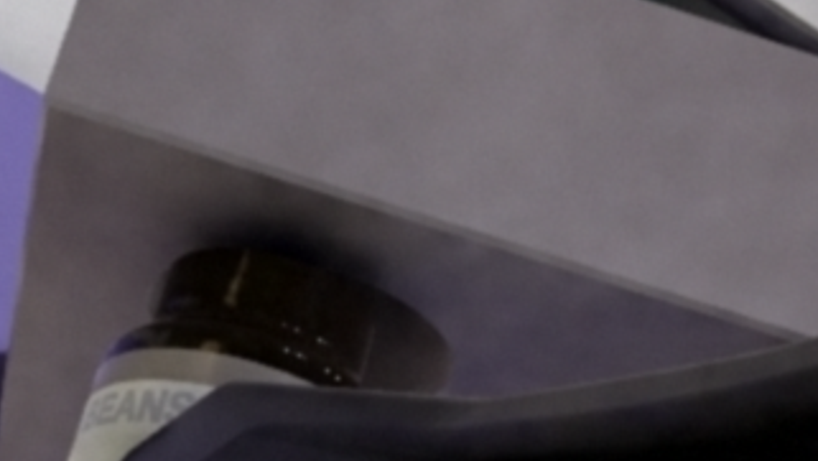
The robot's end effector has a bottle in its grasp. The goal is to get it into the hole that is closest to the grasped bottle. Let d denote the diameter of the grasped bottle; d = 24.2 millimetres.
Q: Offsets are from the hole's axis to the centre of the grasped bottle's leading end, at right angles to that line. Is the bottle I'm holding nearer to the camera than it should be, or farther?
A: It's nearer than it should be.

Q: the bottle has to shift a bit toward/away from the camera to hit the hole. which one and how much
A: away, 11.1 mm

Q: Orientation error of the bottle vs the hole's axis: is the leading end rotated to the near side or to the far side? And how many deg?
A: 0°
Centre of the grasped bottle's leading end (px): (269, 304)
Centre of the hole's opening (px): (298, 338)
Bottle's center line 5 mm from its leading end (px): (255, 356)
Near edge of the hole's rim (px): (318, 266)
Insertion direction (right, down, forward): [0.24, -0.88, 0.40]
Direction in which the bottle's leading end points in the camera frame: [0.26, -0.88, 0.39]
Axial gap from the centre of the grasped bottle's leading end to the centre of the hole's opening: 2.9 mm
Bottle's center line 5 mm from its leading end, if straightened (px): (255, 356)
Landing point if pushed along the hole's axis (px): (278, 274)
